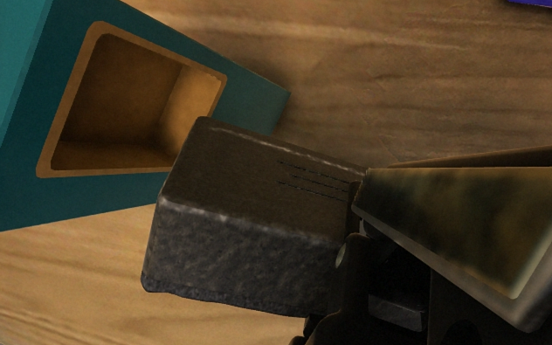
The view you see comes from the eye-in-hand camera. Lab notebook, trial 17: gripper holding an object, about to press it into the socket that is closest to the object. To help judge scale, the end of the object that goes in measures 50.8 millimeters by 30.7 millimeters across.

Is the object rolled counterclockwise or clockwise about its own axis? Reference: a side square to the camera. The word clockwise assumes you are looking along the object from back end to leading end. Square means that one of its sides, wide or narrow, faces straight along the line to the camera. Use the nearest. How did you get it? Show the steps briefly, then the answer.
Across its leading end, its midline runs from (161, 229) to (180, 145)
Square to the camera, that would run from (154, 240) to (185, 141)
So it's rolled about 35° counterclockwise
Answer: counterclockwise

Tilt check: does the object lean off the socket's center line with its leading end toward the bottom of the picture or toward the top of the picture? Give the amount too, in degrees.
down, 16 deg

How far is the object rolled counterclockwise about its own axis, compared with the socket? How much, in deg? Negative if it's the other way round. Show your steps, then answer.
Across its leading end, its midline runs from (161, 229) to (180, 145)
Matched to the socket, that would run from (157, 236) to (183, 141)
So it's rolled about 18° counterclockwise
Answer: 18

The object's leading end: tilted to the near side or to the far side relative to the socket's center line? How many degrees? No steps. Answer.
near side, 23 deg

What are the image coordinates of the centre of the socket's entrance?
(153, 116)

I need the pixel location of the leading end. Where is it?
(170, 190)

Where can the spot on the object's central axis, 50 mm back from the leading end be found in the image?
(331, 231)

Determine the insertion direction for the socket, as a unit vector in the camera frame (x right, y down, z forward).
[-0.86, -0.49, 0.12]

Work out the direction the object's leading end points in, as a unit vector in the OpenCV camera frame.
[-0.92, -0.27, -0.30]

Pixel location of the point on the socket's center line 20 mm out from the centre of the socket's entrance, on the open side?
(209, 148)

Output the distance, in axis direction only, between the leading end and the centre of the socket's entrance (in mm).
16.3 mm

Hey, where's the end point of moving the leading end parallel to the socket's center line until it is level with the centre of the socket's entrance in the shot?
(124, 162)

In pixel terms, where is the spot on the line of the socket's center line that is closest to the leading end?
(198, 142)

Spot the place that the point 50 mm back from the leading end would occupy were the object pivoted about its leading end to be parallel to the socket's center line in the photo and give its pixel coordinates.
(320, 280)
